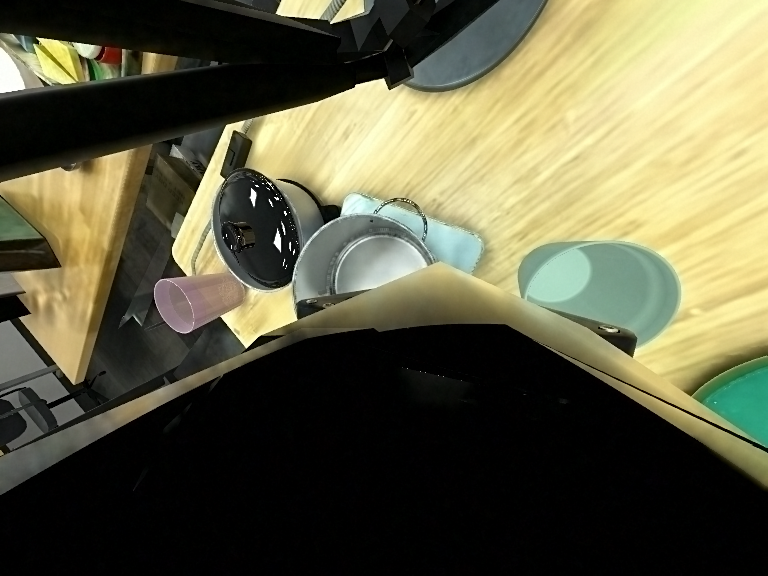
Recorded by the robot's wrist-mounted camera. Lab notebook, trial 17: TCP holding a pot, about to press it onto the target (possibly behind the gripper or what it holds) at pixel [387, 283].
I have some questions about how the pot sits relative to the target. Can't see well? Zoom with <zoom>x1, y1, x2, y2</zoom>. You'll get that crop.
<zoom>210, 100, 540, 430</zoom>
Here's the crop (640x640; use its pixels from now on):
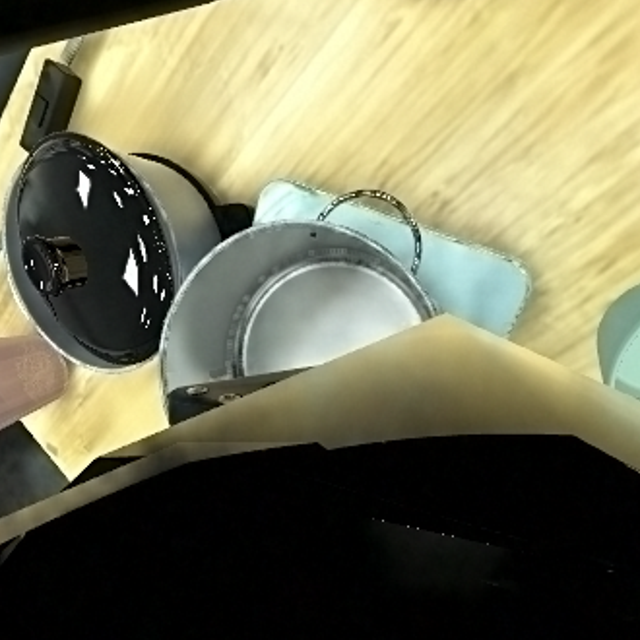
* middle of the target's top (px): x=345, y=354
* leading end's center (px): x=332, y=362
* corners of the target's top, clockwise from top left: x=262, y=171, x=541, y=269, x=418, y=519, x=209, y=413
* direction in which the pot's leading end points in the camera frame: [0.25, -0.13, 0.96]

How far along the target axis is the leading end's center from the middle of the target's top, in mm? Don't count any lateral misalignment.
Hard to tell at this size: about 10 to 36 mm. A closer look would settle it.
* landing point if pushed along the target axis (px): x=345, y=351

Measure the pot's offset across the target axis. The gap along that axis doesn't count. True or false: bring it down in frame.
True

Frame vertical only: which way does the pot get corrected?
Toward the bottom

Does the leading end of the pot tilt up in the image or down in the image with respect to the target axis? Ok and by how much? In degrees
down, 9 degrees

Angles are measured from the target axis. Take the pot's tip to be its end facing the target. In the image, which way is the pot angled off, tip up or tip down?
Tip down

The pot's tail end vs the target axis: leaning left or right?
right
